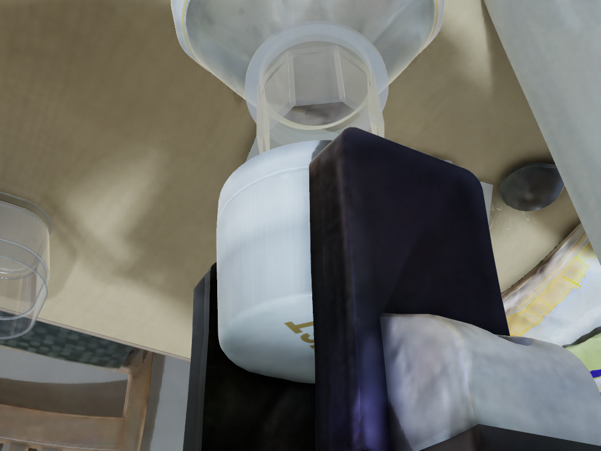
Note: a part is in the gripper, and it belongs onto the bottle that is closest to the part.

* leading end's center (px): x=322, y=209
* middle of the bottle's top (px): x=322, y=150
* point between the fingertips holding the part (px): x=320, y=230
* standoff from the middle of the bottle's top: 3.35 cm
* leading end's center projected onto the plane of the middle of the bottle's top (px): x=311, y=83

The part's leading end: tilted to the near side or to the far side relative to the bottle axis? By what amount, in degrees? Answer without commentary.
13 degrees to the near side

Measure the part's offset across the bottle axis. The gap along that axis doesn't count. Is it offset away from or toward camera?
Toward

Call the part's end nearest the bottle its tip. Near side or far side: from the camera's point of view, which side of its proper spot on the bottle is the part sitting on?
Near side
